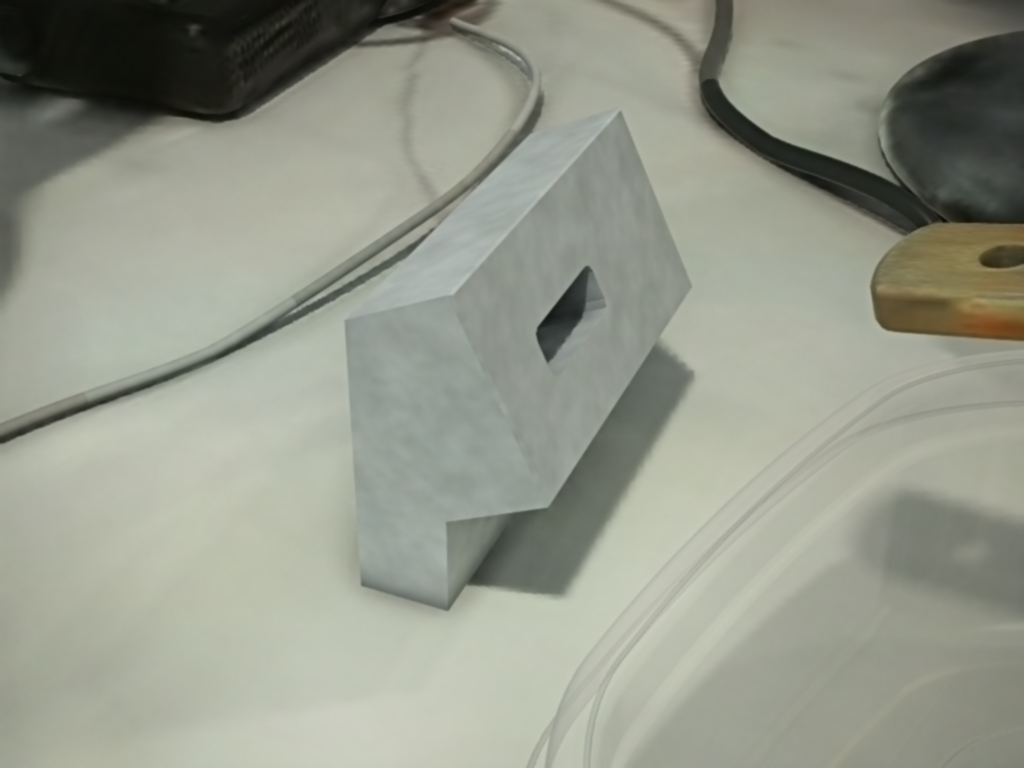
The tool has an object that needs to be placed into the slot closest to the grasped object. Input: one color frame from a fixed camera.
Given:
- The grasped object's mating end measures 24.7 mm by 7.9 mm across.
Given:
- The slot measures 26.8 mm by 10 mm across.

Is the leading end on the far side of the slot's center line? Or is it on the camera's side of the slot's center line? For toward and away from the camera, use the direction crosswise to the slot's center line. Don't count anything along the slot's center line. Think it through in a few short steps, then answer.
Leading end at [884, 274], slot at [572, 320]
Gap along the axis ≈ 57.4 mm
Pushed straight in, it lands at [569, 339]
Its miss has a component of 7.3 px towards the camera
Scale that way ≈ 2.79 px/mm
Offset = 7.3 / 2.79 = 2.6 mm
Final answer: camera's side
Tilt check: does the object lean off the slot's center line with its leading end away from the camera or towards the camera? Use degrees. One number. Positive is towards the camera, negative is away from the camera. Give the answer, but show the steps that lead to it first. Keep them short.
If it were straight, the object would be seen about 72° from end-on
It's seen about 68° from end-on
Its tail end leans 72 - 68 = 4° towards the camera, so its leading end points away from the camera
Final answer: -4
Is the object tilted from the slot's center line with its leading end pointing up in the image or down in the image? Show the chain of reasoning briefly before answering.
Leading end at [884, 274]
10 mm back along its center line: [946, 277]
If it were straight, that would be at [947, 260]
The difference has a component of 16.4 px down in the image
At about 6.58 px/mm, that's 16.4 / 6.58 = 2.5 mm
Its tail end leans asin(2.5 / 10) = 14° that way, so its leading end points up in the image
Final answer: up
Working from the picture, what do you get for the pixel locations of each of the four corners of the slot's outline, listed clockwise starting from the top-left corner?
[588, 261], [609, 308], [555, 382], [533, 332]
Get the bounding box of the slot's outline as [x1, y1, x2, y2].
[533, 261, 609, 382]
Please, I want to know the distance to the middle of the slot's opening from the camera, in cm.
26.9 cm
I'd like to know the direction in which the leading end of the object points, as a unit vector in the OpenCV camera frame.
[-0.81, -0.10, 0.58]
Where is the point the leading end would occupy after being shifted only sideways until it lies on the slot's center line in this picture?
[884, 252]
